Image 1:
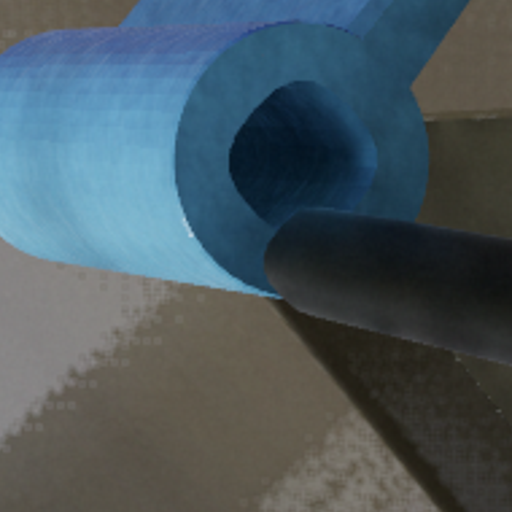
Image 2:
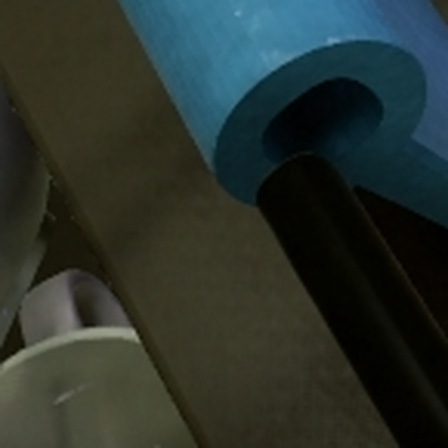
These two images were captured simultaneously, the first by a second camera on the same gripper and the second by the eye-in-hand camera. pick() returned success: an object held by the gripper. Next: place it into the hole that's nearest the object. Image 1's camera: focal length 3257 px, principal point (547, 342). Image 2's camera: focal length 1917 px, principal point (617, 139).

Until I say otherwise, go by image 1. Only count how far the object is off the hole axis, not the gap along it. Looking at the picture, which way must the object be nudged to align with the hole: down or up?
Up

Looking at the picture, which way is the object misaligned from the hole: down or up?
Down

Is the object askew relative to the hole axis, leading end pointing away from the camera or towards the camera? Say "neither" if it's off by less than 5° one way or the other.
neither

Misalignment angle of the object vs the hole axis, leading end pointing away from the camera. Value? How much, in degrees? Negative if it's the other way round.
+3.4

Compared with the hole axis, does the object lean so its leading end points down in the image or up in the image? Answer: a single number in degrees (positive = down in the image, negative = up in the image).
-1.2

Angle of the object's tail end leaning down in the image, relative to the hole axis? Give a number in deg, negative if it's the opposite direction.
+1.2

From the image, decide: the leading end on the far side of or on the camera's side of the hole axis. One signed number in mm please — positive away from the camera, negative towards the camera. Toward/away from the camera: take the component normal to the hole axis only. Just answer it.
-2

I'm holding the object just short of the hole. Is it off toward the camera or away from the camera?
It's off toward the camera.
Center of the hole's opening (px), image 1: (303, 160)
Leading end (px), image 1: (309, 259)
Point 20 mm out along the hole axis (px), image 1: (402, 166)
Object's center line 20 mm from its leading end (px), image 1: (396, 277)
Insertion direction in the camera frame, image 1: [-0.44, -0.07, 0.89]
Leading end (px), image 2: (293, 180)
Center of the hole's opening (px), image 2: (323, 127)
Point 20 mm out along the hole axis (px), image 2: (412, 275)
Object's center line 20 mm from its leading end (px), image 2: (386, 331)
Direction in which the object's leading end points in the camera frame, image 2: [-0.50, -0.64, 0.59]
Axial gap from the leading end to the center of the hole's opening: 9 mm
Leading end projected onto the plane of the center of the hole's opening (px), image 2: (256, 116)
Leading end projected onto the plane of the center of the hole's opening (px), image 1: (269, 254)
